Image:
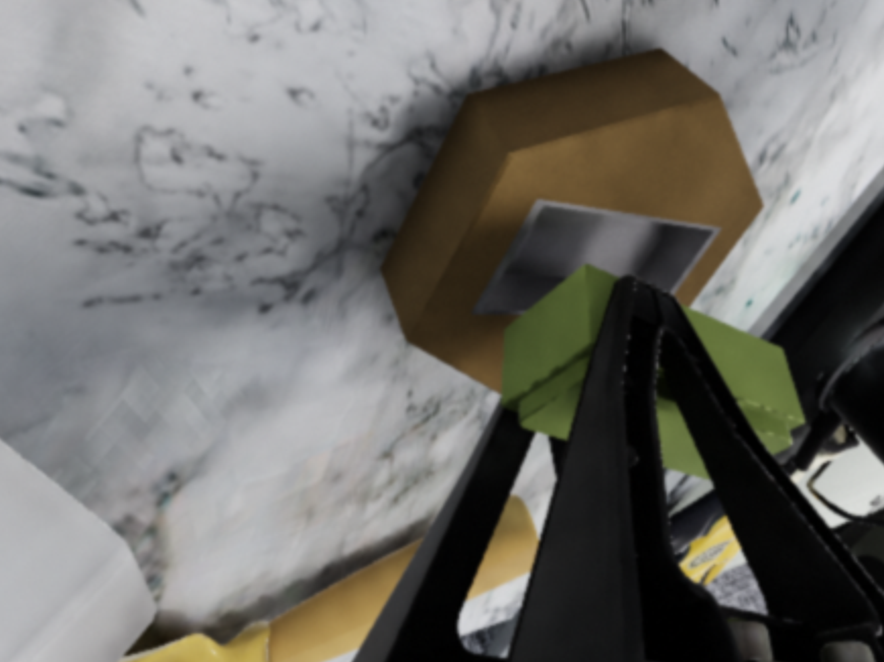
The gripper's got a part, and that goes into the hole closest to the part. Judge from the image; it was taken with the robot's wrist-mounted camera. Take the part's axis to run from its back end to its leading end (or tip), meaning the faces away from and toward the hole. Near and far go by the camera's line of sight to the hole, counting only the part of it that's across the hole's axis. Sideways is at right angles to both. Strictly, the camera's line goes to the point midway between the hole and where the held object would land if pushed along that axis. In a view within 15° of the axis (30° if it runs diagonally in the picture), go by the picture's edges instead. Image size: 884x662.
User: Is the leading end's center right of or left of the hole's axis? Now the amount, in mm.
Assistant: left, 2 mm

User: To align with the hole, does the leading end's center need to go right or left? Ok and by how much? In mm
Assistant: right, 2 mm

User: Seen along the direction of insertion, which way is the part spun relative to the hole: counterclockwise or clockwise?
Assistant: It's spun clockwise.

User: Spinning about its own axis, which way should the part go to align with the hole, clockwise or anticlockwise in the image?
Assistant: It should go anticlockwise.

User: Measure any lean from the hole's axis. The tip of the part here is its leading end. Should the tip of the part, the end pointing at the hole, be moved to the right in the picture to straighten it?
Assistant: No

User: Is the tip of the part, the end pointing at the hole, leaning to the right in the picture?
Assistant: Yes

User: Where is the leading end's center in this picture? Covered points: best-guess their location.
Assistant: (647, 338)

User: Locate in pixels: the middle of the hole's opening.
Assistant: (607, 267)

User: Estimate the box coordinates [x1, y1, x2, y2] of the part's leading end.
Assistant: [503, 261, 783, 396]

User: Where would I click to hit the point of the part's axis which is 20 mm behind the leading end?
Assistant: (659, 420)

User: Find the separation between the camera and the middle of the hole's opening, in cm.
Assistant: 17.4 cm

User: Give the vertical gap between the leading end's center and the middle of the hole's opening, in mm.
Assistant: 23 mm

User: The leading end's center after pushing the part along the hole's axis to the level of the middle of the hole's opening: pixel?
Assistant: (600, 272)

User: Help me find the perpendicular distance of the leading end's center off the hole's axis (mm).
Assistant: 2 mm
